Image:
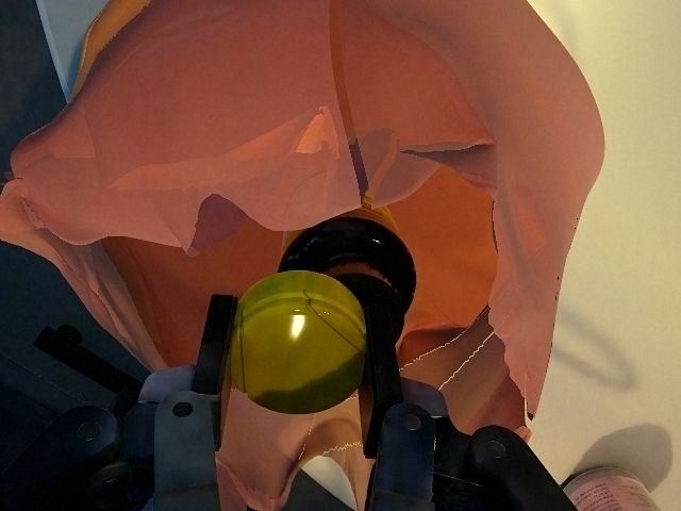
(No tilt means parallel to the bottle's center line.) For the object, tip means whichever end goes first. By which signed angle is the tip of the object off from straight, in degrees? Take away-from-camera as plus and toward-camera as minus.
-7°

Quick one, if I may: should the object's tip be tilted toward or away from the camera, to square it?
Away

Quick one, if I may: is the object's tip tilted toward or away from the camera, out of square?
Toward

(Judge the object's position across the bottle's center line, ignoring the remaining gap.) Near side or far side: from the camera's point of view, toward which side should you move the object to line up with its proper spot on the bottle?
Far side

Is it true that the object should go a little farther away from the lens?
Yes

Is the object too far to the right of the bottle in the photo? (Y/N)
N

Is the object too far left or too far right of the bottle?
left

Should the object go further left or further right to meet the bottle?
right
